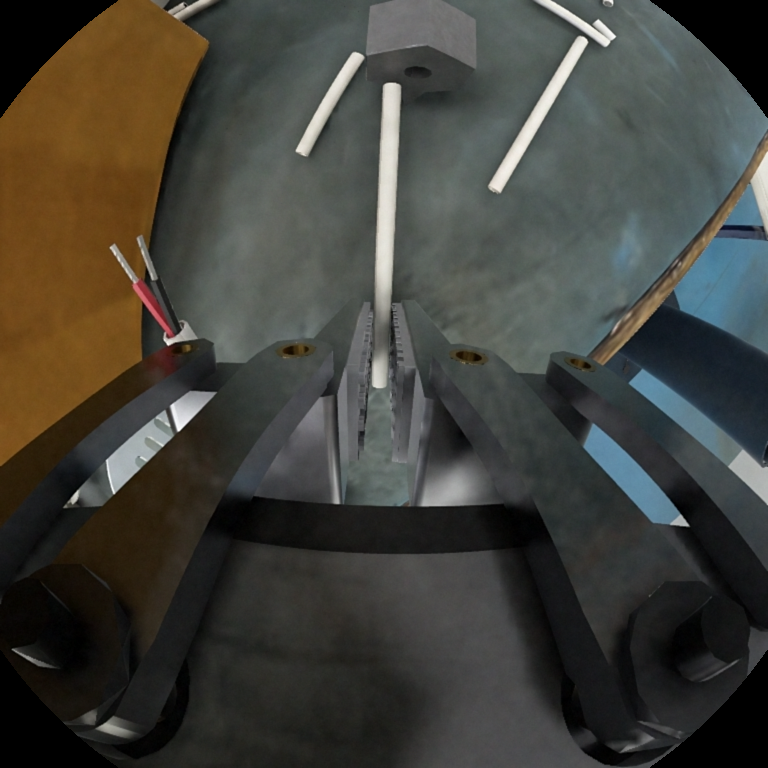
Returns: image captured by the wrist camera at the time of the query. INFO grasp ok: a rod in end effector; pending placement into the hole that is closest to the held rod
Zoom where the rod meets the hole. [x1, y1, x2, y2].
[330, 0, 470, 140]
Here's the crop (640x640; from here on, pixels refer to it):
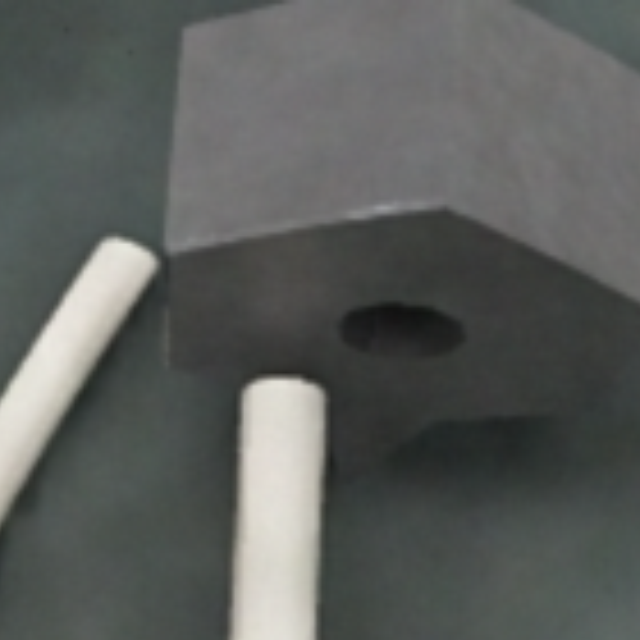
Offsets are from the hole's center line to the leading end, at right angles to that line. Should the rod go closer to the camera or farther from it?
Closer
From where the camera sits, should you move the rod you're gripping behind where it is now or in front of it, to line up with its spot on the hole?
In front
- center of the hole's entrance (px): [400, 332]
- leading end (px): [284, 394]
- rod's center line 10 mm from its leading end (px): [278, 519]
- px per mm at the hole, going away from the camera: 6.6
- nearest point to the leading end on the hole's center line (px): [398, 381]
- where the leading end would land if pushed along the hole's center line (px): [287, 346]
